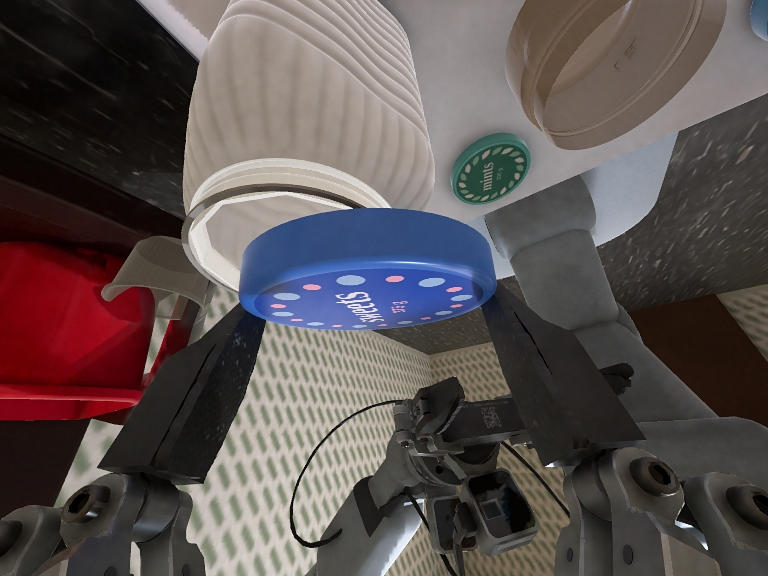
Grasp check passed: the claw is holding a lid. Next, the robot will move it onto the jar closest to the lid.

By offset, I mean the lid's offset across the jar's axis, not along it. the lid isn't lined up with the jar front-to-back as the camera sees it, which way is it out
forward, toward the camera

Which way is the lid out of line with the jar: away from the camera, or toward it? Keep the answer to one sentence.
It is out of line toward the camera.

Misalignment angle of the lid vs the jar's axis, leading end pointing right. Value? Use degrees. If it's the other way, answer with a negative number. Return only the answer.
-2

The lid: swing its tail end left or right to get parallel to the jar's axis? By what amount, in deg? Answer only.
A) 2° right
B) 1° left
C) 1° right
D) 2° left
D

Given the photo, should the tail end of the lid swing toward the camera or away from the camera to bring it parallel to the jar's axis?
Toward

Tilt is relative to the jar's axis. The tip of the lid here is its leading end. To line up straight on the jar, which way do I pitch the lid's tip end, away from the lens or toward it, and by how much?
Away from the lens, 10°

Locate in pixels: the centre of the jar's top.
(304, 269)

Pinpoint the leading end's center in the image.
(370, 277)

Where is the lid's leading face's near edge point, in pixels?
(397, 208)

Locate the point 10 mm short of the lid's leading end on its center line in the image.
(371, 302)

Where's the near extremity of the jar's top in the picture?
(291, 185)

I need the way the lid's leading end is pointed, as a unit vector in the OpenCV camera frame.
[-0.06, -0.95, 0.32]

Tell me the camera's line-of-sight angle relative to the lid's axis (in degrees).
69

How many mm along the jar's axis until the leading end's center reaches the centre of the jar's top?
10.1 mm

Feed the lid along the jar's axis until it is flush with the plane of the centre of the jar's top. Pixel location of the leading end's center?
(369, 256)

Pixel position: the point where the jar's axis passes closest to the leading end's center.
(302, 290)

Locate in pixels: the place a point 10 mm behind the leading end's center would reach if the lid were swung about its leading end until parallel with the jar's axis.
(371, 301)
